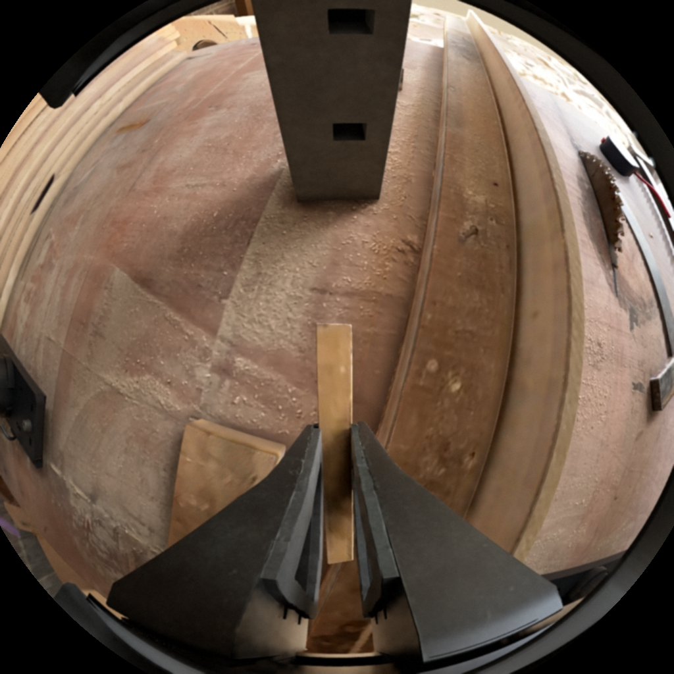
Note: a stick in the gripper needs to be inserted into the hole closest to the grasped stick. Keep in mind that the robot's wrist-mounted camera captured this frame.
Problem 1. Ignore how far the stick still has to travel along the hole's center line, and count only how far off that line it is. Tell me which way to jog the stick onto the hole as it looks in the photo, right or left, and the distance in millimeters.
Right, 11.8 millimeters

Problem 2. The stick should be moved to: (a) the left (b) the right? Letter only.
b

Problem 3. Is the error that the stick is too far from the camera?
Yes

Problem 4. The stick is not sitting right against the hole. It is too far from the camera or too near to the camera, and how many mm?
Too far from the camera, by 2.0 mm.

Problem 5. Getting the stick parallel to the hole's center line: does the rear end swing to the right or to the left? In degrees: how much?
right, 1.0°

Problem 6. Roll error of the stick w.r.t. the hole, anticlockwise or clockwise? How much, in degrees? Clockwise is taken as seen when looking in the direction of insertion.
clockwise, 0.2°

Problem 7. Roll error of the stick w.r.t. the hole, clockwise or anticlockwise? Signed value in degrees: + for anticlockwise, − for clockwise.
-0.2

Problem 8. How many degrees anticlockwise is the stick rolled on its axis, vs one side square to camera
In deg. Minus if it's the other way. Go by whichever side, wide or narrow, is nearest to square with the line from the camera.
1.3

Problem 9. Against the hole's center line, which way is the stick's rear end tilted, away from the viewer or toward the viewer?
away

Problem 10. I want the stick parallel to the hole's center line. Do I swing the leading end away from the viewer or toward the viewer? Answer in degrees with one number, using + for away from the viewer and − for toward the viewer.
6.1
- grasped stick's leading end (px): [333, 324]
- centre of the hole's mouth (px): [349, 131]
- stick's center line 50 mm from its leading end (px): [337, 460]
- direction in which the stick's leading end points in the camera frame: [-0.02, -1.00, 0.08]
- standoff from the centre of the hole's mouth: 104.2 mm
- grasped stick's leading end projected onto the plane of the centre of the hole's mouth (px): [327, 136]
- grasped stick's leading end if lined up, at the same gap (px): [367, 321]
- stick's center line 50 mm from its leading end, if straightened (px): [338, 464]
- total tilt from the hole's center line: 6.2°
